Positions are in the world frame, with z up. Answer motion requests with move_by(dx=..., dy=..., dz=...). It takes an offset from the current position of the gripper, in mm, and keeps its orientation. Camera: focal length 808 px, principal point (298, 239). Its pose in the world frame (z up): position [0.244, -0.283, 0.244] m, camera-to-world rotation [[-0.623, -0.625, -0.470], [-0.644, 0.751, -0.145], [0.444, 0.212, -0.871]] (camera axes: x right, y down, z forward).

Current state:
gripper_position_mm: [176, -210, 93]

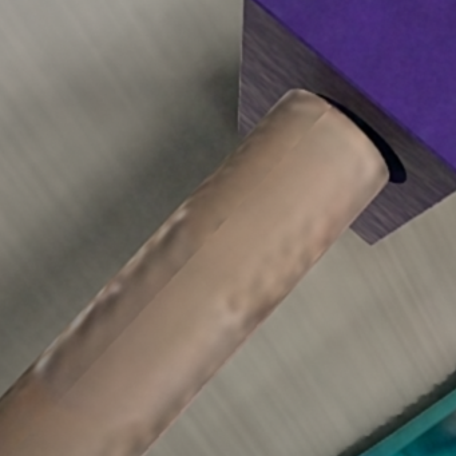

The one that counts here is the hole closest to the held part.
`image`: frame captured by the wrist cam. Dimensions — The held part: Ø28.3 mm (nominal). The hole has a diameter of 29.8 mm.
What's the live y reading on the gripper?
-210
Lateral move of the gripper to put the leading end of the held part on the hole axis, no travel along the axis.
move_by(dx=-9, dy=0, dz=-11)
